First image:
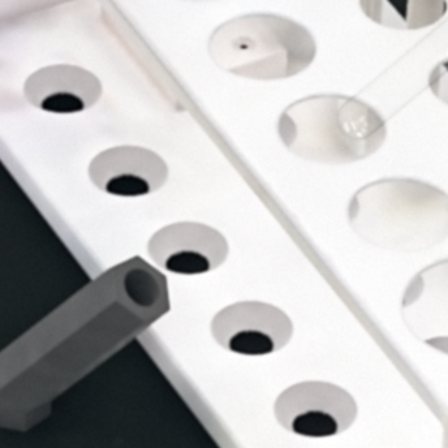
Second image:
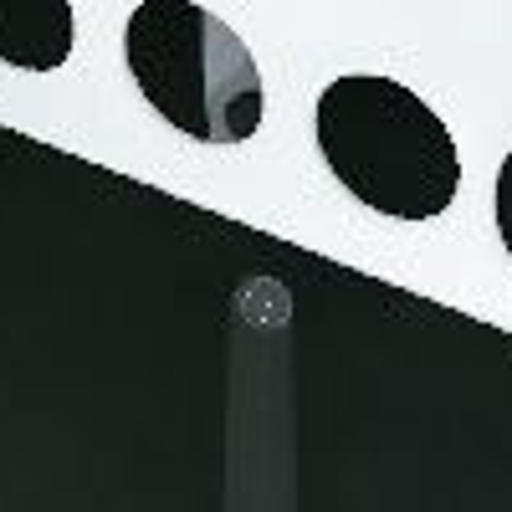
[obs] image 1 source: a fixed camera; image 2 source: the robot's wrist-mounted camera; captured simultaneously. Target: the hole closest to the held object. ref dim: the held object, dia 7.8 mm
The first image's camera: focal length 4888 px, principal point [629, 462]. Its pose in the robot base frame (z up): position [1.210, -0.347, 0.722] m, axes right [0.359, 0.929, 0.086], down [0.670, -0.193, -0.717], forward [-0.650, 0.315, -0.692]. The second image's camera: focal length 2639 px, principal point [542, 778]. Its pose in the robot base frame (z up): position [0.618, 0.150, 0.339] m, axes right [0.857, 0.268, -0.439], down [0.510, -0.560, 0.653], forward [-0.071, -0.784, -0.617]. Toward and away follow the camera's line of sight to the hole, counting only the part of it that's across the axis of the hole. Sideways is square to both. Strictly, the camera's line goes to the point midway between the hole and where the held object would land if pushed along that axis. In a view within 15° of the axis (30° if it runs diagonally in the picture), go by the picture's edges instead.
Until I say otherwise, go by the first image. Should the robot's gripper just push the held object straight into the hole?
Yes. It's lined up and straight, so push it straight in.
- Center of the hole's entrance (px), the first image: [141, 287]
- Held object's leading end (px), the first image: [348, 127]
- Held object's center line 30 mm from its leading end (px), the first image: [432, 56]
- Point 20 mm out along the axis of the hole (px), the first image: [194, 247]
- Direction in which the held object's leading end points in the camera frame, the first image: [-0.57, 0.39, 0.72]
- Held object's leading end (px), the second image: [260, 298]
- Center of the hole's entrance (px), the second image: [253, 117]
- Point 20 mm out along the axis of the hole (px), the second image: [255, 159]
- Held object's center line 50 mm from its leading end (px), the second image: [260, 470]
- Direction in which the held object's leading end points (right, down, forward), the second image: [-0.09, -0.53, 0.84]
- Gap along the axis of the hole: 75.8 mm
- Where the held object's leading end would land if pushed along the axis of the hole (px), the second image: [250, 116]
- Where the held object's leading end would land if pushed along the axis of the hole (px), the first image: [141, 285]
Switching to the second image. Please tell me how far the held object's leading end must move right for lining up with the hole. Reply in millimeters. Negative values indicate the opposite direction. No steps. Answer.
+0.5
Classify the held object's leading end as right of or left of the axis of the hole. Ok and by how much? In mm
Left, 0.5 mm
